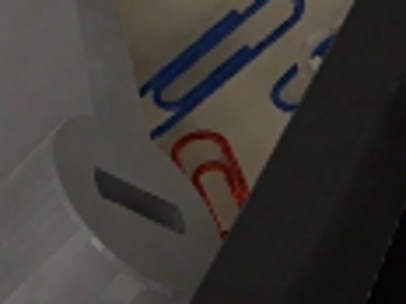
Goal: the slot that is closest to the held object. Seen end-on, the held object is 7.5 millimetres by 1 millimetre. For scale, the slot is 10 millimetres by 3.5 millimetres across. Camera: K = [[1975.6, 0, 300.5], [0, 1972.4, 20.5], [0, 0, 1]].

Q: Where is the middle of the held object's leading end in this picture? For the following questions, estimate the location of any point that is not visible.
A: (306, 80)
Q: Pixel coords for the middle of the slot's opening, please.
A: (140, 201)
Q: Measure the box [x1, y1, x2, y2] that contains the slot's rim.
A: [94, 168, 184, 234]
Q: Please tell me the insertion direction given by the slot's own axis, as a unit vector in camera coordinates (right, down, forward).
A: [-0.67, 0.64, 0.38]
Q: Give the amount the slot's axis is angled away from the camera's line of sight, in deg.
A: 61°
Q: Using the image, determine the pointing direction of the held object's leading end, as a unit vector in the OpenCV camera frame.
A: [-0.80, 0.48, 0.36]
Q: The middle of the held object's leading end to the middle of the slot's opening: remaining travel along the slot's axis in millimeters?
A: 18 mm
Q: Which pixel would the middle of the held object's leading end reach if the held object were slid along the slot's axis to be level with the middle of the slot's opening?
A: (165, 212)
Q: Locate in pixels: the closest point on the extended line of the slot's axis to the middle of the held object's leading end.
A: (281, 67)
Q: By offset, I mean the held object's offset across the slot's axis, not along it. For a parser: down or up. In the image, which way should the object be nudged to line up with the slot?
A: up
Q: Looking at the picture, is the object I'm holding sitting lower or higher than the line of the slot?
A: lower
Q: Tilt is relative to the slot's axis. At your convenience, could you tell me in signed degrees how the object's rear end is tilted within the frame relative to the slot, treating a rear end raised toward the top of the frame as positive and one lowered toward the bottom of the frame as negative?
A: -12°
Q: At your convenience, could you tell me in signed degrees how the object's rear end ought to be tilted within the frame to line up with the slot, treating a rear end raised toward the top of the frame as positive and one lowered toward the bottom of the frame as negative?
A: +12°
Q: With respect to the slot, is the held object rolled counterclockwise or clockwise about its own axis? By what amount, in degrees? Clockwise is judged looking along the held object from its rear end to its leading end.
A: Clockwise, 8°
